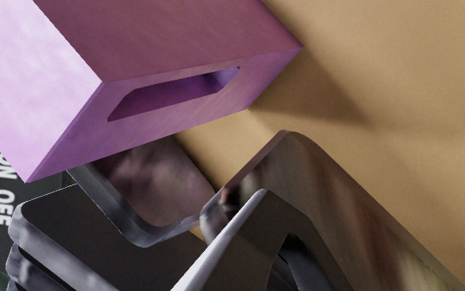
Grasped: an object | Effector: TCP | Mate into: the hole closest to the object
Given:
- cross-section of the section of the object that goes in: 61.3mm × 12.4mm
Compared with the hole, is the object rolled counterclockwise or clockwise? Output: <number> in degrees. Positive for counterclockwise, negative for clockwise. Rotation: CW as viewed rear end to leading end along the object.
-1
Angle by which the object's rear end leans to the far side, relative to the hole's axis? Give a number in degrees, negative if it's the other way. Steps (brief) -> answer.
If it were straight, the object would be seen about 81° from end-on
It's seen about 90° from end-on
Its rear end leans 90 - 81 = 9° to the far side, so its leading end points to the near side
=> 9
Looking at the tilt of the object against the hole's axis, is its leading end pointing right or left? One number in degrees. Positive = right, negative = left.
-4
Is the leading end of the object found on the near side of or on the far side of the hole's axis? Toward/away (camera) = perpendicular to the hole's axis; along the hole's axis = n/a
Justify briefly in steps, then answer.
Leading end at [244, 164], hole at [181, 90]
Gap along the axis ≈ 33.0 mm
Pushed straight in, it lands at [160, 70]
Its miss has a component of 29.7 px to the near side
Scale that way ≈ 1.13 px/mm
Offset = 29.7 / 1.13 = 26.3 mm
=> near side
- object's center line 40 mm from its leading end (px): [359, 277]
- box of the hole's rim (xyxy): [102, 65, 243, 123]
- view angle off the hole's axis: 73°
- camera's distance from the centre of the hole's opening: 20.1 cm
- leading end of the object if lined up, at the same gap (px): [255, 173]
